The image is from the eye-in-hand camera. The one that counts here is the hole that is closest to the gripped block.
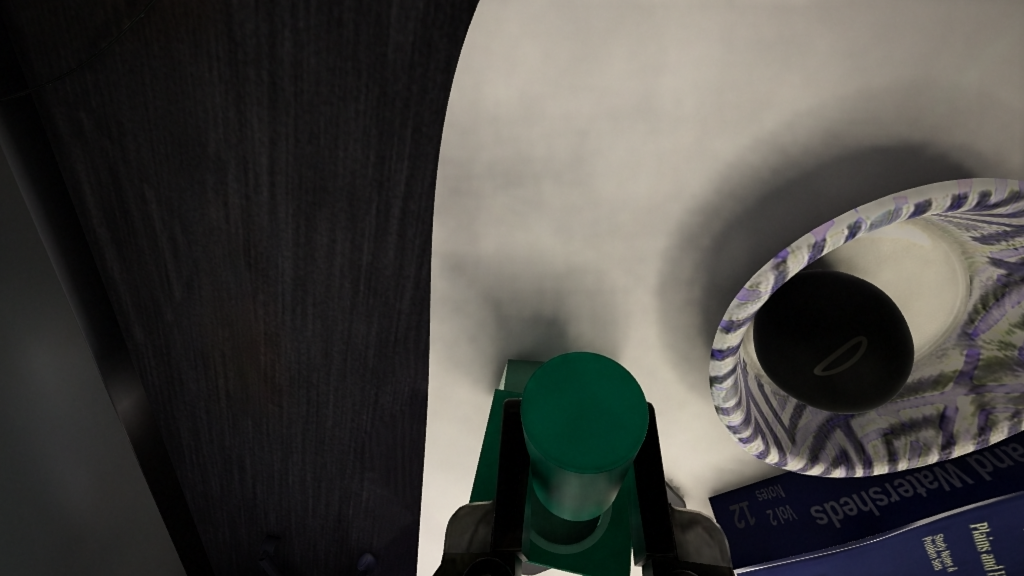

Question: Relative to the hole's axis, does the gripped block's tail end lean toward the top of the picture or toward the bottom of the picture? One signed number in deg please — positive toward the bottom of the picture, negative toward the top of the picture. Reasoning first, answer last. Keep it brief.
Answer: Leading end at (574, 472)
50 mm back along its center line: (582, 418)
If it were straight, that would be at (580, 432)
The difference has a component of 13.7 px toward the top of the picture
At about 4.23 px/mm, that's 13.7 / 4.23 = 3.2 mm
Its tail end leans asin(3.2 / 50) = 4° that way, so its leading end points toward the bottom of the picture
So: -4
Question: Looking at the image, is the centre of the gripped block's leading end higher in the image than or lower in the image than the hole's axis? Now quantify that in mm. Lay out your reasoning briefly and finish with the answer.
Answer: Leading end at (574, 472), hole at (562, 496)
Gap along the axis ≈ 29.3 mm
Pushed straight in, it lands at (572, 487)
Its miss has a component of 9.2 px toward the top of the picture
Scale that way ≈ 2.83 px/mm
Offset = 9.2 / 2.83 = 3.3 mm
So: higher, 3.3 mm
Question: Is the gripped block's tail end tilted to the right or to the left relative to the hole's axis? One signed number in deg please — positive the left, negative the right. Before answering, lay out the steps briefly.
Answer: Leading end at (574, 472)
50 mm back along its center line: (582, 418)
If it were straight, that would be at (580, 432)
The difference has a component of 3.0 px to the right
At about 4.21 px/mm, that's 3.0 / 4.21 = 0.7 mm
Its tail end leans asin(0.7 / 50) = 1° that way, so its leading end points to the left
So: -1
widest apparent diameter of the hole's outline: 92 px
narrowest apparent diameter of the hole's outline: 83 px
